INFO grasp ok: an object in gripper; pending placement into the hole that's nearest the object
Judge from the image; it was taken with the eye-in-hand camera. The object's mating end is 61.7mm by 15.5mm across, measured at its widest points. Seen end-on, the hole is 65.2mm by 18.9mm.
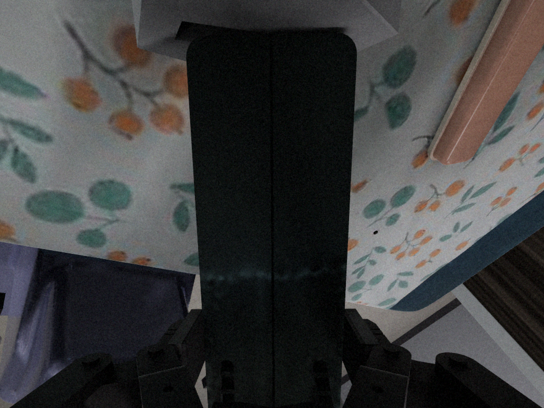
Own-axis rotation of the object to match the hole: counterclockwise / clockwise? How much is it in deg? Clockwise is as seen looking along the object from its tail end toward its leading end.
clockwise, 25°

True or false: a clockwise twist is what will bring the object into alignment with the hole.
True

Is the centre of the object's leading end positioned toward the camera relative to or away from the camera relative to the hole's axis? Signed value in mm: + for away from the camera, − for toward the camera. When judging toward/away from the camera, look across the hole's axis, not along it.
-7

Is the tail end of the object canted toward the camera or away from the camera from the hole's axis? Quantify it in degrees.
toward, 4°

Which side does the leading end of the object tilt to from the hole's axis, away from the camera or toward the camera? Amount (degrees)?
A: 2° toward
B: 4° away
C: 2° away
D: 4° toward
B

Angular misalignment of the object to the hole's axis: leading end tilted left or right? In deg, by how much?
0°

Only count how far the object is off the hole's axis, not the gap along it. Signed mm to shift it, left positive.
4 mm

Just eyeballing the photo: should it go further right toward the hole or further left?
It should go further left.

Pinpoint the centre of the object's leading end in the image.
(271, 43)

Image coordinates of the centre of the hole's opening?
(261, 42)

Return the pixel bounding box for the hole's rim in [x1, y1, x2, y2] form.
[174, 21, 343, 57]

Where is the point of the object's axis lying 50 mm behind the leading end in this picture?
(272, 178)

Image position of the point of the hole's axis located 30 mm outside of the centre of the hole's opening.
(262, 123)

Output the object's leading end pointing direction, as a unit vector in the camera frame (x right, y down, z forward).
[-0.01, -0.97, -0.23]

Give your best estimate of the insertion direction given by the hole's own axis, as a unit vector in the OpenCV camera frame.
[-0.01, -0.96, -0.29]

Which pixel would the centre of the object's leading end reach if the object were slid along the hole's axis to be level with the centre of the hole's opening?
(271, 35)
